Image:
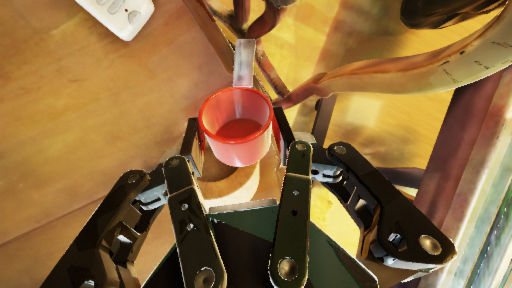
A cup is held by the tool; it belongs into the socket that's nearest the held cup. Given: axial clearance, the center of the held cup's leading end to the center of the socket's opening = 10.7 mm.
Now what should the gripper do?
Shift the cup 25.3 mm left. Then guide it straight in.
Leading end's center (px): (241, 140)
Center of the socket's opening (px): (213, 155)
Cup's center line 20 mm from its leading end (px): (238, 125)
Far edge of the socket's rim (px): (209, 133)
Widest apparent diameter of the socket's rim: 60 px
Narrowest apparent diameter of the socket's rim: 49 px
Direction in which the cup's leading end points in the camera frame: [0.04, 0.56, 0.83]
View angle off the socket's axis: 34°
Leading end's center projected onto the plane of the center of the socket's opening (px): (242, 147)
